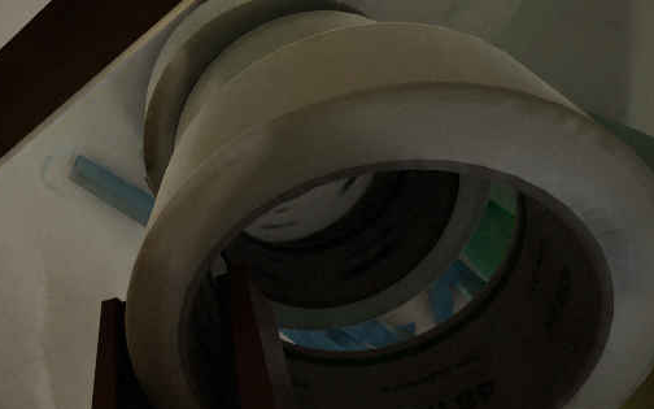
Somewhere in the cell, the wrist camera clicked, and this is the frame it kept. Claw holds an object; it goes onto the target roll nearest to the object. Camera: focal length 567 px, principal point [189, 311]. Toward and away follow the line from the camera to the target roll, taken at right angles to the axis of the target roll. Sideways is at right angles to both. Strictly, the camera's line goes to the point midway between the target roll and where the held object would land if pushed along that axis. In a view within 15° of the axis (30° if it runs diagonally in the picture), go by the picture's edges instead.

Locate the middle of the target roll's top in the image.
[333, 207]

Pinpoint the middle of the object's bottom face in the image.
[353, 239]

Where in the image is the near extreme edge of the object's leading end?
[252, 63]

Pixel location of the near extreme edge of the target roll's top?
[253, 69]

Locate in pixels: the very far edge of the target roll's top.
[394, 312]

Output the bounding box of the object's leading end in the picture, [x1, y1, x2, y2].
[158, 20, 577, 381]

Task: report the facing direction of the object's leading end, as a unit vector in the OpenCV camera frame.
[0.11, -0.61, 0.79]

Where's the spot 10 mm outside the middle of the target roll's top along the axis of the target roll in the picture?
[341, 221]

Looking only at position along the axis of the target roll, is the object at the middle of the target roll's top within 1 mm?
no

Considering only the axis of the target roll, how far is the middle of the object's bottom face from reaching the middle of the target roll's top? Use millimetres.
36.5 mm

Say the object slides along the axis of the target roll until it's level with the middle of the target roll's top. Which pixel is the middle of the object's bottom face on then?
[321, 186]

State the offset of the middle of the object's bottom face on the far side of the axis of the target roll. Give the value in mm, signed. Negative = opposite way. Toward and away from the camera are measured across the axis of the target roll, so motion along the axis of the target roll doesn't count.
-9.1

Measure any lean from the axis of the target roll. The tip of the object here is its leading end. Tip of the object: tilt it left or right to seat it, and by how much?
Left by 9°

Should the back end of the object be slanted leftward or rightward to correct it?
It should be slanted rightward.
